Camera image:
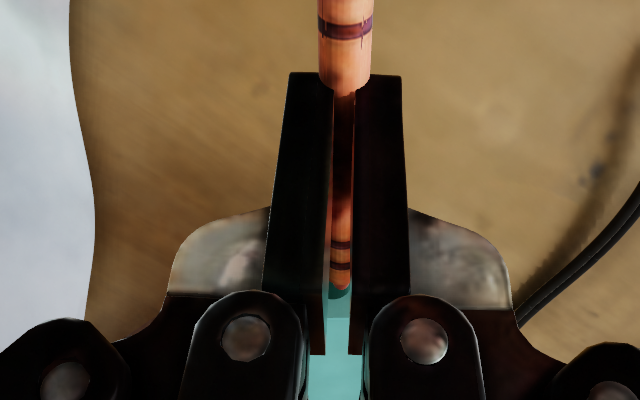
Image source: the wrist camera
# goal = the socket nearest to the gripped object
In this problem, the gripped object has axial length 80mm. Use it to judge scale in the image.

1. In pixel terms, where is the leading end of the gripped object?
(341, 284)
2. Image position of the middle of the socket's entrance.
(331, 282)
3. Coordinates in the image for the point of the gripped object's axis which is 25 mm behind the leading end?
(342, 205)
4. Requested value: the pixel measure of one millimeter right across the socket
4.5
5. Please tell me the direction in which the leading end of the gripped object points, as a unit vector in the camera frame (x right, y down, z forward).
[0.02, 0.69, 0.72]
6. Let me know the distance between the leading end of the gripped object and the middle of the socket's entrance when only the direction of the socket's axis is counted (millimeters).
2
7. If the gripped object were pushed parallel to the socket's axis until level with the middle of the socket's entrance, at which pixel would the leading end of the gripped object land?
(340, 289)
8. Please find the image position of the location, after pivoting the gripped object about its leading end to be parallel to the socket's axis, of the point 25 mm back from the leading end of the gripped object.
(350, 204)
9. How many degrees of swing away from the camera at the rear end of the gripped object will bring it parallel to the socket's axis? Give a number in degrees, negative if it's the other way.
1
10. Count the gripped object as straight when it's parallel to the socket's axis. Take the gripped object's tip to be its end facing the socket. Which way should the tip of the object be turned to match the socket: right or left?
Left
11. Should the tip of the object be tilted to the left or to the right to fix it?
The tip should be tilted to the left.
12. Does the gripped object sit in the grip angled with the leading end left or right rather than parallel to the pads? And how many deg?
1° right
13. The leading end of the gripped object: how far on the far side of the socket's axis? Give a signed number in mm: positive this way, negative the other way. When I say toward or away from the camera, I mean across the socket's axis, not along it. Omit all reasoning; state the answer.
-2
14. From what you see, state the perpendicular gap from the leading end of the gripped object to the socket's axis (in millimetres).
3
